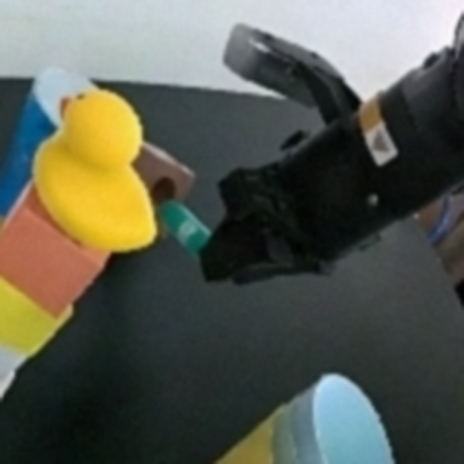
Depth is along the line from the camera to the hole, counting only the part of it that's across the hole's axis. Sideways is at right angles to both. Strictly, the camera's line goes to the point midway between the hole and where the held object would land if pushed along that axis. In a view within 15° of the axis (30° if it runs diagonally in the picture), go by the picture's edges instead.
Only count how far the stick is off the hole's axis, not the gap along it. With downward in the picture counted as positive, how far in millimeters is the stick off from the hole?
+8.1 mm
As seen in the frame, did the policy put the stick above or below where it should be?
Below
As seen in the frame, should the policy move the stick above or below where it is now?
Above
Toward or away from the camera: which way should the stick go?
Toward the camera
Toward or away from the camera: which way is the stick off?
Away from the camera
